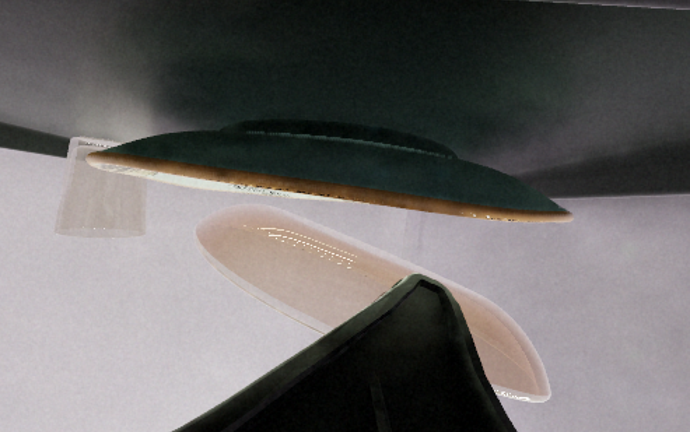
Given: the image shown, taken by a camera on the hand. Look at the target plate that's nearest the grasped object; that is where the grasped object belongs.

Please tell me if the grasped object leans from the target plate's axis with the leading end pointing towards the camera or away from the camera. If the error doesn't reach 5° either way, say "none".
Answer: none
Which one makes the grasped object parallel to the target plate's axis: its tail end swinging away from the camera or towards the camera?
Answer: away
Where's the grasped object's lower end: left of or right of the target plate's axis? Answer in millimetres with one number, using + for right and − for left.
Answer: 25
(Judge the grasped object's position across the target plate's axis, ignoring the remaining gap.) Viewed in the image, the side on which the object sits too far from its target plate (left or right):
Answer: Right
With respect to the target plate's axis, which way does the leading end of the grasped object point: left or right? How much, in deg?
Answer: 17° right
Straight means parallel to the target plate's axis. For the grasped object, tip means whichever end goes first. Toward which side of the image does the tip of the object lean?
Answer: Right
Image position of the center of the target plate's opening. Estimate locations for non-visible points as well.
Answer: (324,193)
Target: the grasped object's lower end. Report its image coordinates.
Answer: (369,246)
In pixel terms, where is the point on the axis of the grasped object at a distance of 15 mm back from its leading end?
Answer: (356,276)
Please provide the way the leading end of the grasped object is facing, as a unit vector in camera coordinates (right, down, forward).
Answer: [0.39, -0.92, 0.03]
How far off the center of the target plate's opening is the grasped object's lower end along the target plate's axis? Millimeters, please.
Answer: 23 mm
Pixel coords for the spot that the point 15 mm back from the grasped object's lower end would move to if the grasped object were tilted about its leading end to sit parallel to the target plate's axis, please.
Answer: (365,278)
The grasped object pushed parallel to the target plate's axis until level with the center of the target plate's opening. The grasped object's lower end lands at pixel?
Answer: (374,196)
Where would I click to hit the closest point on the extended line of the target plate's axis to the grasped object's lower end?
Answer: (319,236)
